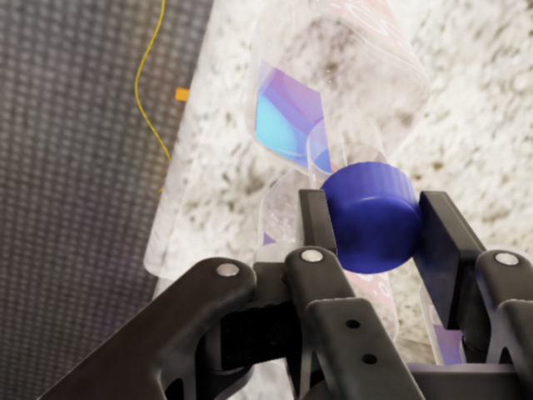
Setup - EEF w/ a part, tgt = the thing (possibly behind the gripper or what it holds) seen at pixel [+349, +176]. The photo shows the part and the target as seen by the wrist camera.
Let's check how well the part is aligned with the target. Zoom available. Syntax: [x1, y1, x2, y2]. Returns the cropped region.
[250, 70, 440, 260]
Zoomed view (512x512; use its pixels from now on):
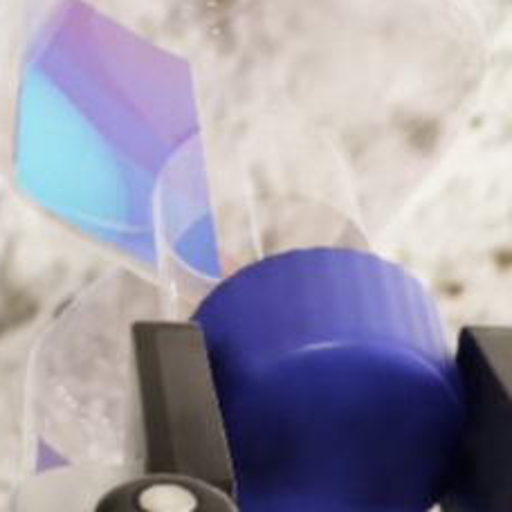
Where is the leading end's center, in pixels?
[311, 360]
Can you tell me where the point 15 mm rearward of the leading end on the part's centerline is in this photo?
[329, 443]
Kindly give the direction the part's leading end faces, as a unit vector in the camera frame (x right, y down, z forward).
[0.01, -0.59, 0.81]
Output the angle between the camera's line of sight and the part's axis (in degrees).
37°
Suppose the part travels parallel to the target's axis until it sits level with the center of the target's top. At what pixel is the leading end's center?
[301, 311]
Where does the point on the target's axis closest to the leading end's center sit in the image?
[277, 336]
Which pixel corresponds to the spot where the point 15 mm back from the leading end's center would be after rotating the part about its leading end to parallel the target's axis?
[329, 440]
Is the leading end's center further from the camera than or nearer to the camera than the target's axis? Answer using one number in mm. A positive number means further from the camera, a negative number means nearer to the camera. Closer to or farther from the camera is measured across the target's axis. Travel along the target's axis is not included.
4.2
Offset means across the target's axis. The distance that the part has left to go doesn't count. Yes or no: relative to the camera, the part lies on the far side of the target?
Yes
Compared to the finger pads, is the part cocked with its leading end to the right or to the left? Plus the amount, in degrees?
right, 1°
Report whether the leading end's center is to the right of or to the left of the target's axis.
right
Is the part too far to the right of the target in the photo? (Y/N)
Y
